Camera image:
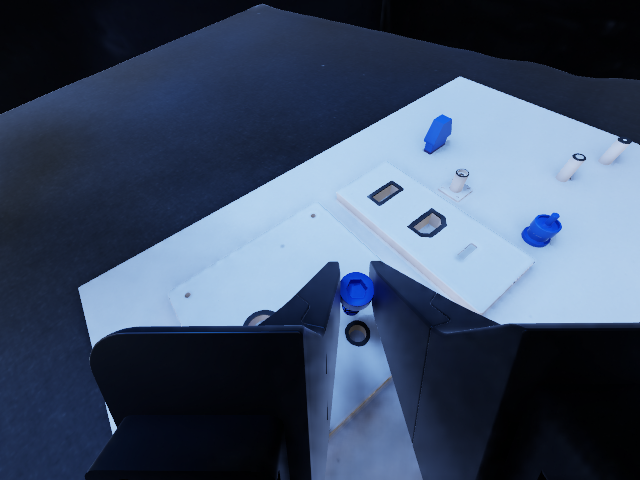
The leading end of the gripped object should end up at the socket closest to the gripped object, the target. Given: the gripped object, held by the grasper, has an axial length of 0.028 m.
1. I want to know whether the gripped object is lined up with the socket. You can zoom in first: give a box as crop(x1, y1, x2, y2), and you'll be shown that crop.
crop(310, 270, 410, 370)
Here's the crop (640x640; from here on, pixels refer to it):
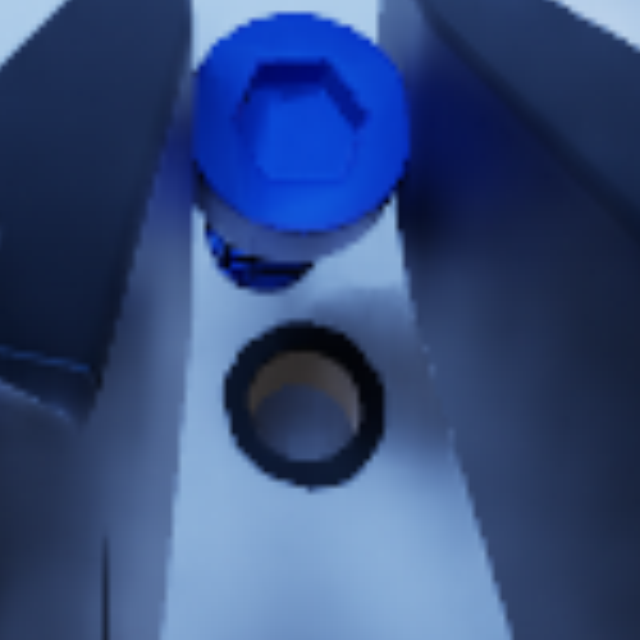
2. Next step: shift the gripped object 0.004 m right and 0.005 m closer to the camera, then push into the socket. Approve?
Not yet. Tilt the gripped object's top 3° left and 8° farther from the camera, pivoting on its leading end. Then make that move, and guide it straight in.
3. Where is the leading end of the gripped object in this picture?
(263, 233)
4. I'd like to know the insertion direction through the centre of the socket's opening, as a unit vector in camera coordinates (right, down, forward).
[0.08, 0.57, 0.81]
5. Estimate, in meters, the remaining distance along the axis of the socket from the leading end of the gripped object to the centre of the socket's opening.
0.022 m
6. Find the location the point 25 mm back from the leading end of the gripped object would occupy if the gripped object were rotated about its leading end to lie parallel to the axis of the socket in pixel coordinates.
(268, 71)
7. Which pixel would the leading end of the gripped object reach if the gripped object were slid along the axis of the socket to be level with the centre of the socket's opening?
(260, 336)
